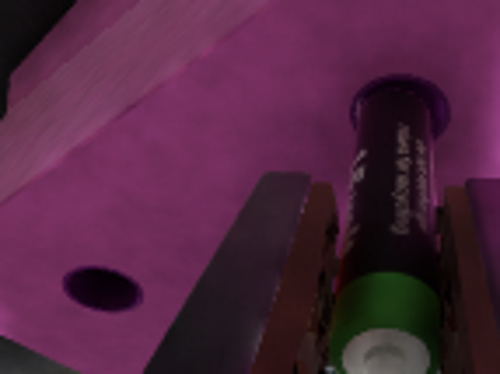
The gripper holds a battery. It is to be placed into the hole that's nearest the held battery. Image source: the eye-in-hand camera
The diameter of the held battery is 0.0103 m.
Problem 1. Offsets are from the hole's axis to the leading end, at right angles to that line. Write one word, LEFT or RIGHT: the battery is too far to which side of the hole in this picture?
LEFT
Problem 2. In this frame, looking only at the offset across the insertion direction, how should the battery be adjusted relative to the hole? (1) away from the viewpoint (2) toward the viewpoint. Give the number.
1
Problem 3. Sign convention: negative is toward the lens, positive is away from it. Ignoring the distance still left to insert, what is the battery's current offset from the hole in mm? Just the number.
-1.7
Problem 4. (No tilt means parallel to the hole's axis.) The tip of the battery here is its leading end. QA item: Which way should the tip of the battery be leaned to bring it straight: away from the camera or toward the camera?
The tip should be leaned 10.7° toward the camera.
